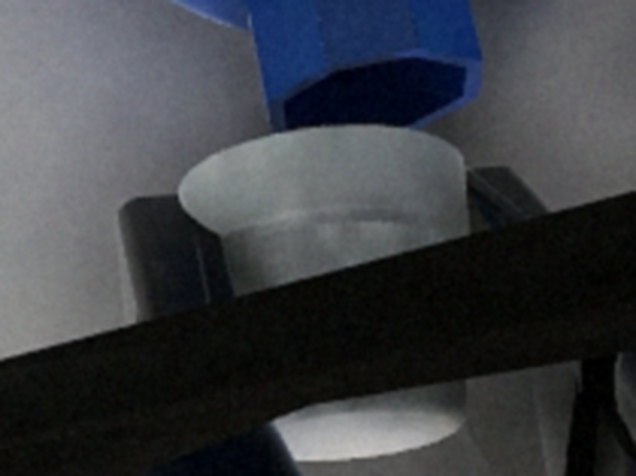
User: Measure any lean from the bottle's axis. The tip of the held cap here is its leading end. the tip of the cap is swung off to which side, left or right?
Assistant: right
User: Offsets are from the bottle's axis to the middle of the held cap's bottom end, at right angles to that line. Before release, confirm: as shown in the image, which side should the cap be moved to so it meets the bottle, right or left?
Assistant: Right
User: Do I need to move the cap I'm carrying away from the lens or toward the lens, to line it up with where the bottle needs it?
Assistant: I need to move it toward the lens.
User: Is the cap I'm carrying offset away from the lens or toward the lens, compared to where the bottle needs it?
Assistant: It's offset away from the lens.
